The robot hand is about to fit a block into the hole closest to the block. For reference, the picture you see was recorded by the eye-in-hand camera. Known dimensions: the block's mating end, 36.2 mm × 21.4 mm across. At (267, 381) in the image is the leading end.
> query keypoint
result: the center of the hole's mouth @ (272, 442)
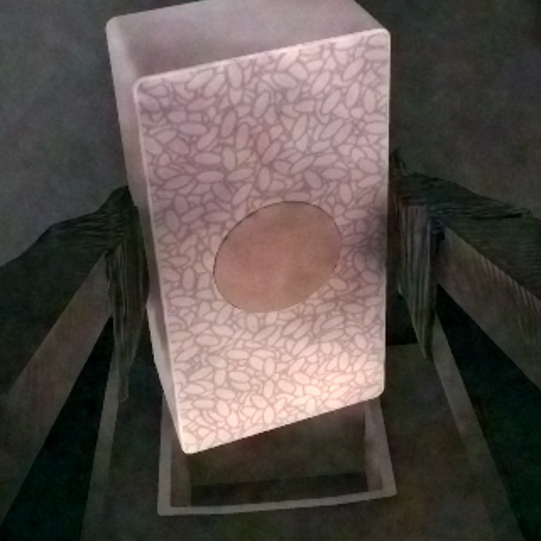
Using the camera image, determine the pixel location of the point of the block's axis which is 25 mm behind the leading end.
(258, 271)
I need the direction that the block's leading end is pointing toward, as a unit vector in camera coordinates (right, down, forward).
[0.06, 0.89, 0.46]
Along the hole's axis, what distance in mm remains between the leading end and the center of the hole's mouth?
16.8 mm
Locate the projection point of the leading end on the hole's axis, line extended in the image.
(266, 385)
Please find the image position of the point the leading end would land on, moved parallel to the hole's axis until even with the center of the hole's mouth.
(273, 437)
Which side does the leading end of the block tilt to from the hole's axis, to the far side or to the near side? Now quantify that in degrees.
7 degrees to the near side
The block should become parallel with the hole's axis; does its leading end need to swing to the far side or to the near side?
far side
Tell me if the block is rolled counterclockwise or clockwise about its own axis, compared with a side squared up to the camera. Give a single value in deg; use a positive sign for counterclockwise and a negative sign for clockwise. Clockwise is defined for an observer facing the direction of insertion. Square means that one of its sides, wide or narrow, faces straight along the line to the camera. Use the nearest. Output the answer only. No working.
+16
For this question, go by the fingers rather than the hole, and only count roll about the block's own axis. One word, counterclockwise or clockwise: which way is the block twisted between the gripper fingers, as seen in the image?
counterclockwise
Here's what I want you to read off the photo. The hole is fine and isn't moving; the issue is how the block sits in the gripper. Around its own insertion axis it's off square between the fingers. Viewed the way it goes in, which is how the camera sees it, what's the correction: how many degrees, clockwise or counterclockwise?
15 degrees clockwise
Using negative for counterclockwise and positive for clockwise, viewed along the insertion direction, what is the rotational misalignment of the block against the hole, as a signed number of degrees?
-16°
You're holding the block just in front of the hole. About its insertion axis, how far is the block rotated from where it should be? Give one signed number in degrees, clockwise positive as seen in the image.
-16°
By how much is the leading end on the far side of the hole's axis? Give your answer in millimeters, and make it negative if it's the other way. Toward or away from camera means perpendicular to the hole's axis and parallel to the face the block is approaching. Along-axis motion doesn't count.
+0.9
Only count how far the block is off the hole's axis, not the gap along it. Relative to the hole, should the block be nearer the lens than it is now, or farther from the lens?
Nearer
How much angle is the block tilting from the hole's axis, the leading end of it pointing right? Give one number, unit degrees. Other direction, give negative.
-1
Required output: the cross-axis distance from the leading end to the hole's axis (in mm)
1.0
